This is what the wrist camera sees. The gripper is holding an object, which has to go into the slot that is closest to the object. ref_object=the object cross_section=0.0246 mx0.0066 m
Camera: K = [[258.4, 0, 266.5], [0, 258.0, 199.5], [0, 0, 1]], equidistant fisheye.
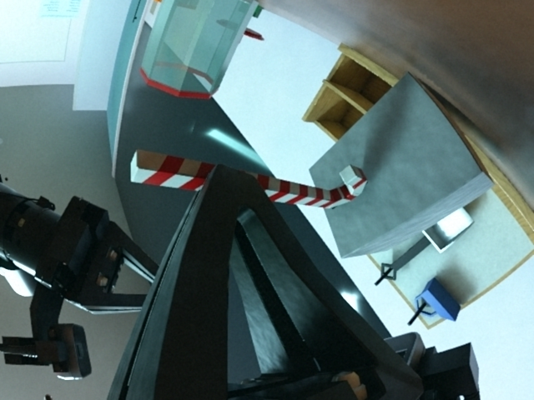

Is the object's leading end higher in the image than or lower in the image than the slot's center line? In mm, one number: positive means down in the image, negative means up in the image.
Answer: +0.8
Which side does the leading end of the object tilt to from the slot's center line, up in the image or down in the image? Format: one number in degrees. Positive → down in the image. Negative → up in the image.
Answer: +4
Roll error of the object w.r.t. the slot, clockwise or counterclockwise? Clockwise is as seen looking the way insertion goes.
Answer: Counterclockwise
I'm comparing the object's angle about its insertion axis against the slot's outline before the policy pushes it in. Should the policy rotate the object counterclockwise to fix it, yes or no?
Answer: No.
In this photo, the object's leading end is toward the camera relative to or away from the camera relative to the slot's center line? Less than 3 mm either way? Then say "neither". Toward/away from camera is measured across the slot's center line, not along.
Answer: Toward
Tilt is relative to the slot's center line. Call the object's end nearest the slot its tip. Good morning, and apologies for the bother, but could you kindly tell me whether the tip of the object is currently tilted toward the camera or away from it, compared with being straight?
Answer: Away
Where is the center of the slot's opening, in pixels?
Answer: (346, 189)
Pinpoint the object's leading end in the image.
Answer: (353, 191)
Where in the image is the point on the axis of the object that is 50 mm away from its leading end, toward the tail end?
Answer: (282, 173)
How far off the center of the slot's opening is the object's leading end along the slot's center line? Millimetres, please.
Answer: 5.7 mm
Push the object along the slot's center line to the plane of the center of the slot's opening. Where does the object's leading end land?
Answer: (359, 192)
